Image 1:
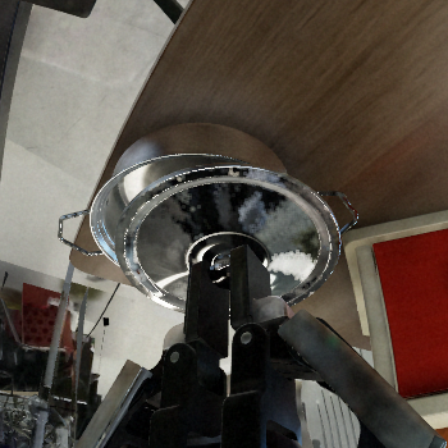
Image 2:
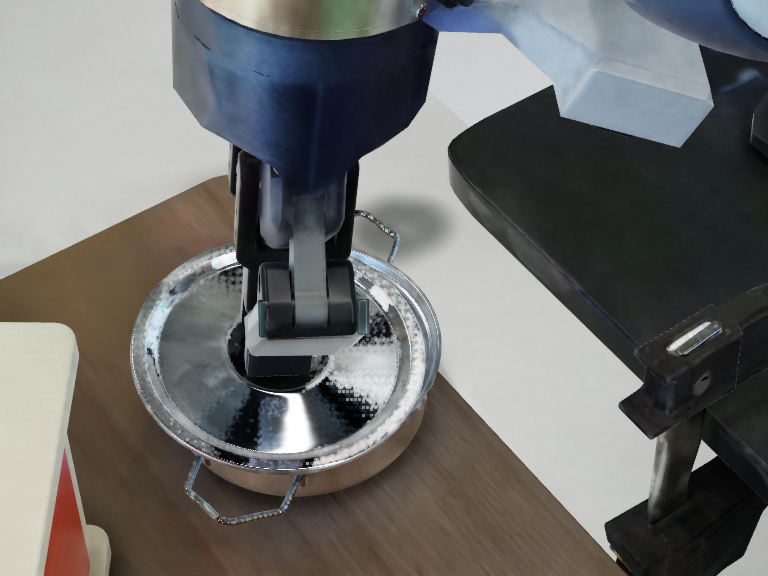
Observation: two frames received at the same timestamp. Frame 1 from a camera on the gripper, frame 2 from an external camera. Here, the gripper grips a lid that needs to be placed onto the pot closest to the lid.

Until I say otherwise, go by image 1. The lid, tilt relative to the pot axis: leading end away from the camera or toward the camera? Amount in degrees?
7 degrees away

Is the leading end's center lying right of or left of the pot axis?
Right

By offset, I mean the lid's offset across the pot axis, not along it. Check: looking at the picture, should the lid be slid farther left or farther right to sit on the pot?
Farther left

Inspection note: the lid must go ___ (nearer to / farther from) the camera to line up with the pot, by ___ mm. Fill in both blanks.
Farther from, 1.3 mm
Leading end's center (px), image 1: (227, 255)
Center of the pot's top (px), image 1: (197, 237)
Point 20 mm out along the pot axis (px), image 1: (195, 275)
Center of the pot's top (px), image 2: (296, 345)
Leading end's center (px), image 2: (278, 355)
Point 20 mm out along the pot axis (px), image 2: (292, 306)
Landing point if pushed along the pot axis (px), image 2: (280, 374)
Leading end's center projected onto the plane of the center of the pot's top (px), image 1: (227, 237)

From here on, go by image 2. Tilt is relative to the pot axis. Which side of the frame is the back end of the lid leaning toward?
Right

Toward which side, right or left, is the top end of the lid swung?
right

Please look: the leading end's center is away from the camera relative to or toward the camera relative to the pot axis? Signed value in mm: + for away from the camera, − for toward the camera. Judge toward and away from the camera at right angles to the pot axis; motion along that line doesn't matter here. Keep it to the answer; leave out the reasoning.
-12.0

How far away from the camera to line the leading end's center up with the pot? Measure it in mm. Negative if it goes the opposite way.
12.0
